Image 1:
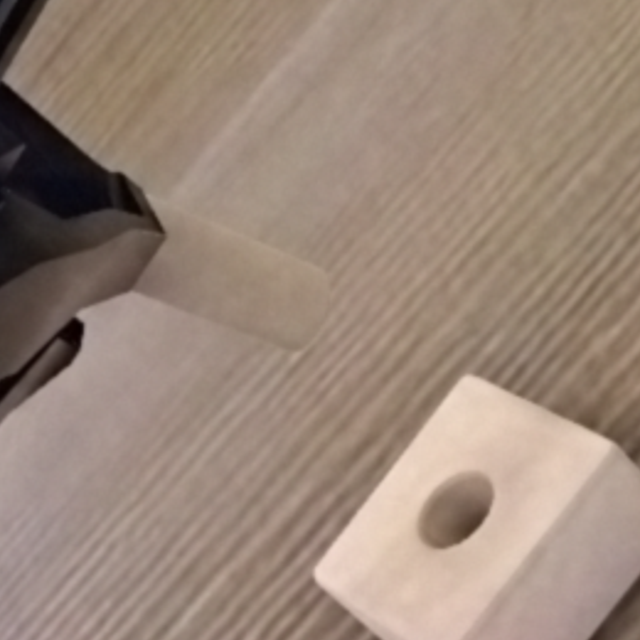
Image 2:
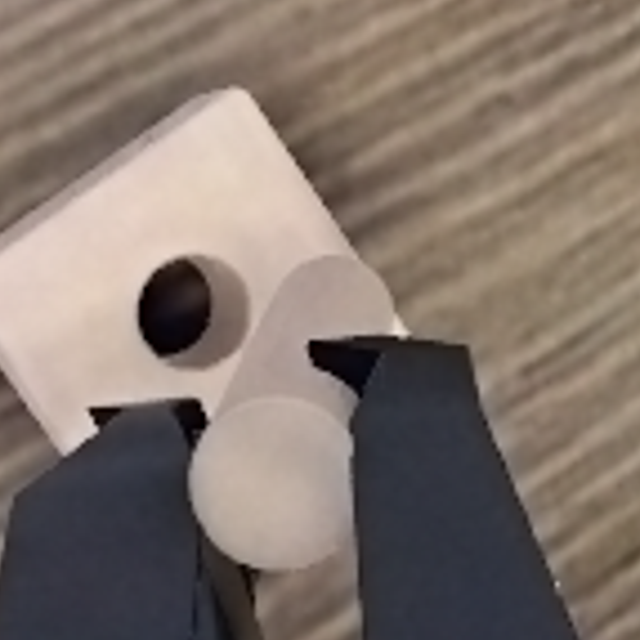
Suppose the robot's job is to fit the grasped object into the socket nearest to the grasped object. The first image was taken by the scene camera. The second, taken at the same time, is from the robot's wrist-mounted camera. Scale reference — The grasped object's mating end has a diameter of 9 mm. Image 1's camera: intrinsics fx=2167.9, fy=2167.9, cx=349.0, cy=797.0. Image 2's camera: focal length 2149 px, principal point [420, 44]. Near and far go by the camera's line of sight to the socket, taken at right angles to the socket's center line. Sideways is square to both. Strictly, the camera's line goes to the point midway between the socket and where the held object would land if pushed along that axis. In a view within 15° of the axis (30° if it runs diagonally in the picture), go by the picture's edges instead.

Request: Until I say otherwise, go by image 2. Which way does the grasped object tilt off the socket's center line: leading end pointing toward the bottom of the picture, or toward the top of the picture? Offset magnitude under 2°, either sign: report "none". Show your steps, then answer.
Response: Leading end at [332, 315]
30 mm back along its center line: [299, 397]
If it were straight, that would be at [466, 340]
The difference has a component of 55.4 px toward the bottom of the picture
At about 17.0 px/mm, that's 55.4 / 17.0 = 3.3 mm
Its rear end leans asin(3.3 / 30) = 6° that way, so its leading end points toward the top of the picture
So: up

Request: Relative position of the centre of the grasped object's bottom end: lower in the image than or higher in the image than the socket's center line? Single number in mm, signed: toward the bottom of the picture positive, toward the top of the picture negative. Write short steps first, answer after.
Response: Leading end at [332, 315], socket at [194, 312]
Gap along the axis ≈ 32.0 mm
Pushed straight in, it lands at [234, 298]
Its miss has a component of 13.7 px toward the top of the picture
Scale that way ≈ 11.59 px/mm
Offset = 13.7 / 11.59 = 1.2 mm
So: -1.2

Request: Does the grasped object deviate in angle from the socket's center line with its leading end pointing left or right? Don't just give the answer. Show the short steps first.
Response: Leading end at [332, 315]
30 mm back along its center line: [299, 397]
If it were straight, that would be at [466, 340]
The difference has a component of 158.2 px left
At about 16.14 px/mm, that's 158.2 / 16.14 = 9.8 mm
Its rear end leans asin(9.8 / 30) = 19° that way, so its leading end points right
So: right
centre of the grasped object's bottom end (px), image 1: [305, 310]
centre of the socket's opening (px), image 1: [453, 507]
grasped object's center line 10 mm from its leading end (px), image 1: [222, 277]
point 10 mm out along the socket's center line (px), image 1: [402, 457]
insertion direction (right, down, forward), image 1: [0.59, 0.46, 0.67]
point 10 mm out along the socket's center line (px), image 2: [219, 318]
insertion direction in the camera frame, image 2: [-0.31, 0.07, 0.95]
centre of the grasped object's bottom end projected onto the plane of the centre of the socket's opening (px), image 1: [478, 485]

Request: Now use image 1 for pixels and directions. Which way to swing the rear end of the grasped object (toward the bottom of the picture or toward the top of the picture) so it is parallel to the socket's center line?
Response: up

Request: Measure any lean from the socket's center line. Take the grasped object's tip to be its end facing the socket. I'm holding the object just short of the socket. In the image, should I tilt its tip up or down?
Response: Down
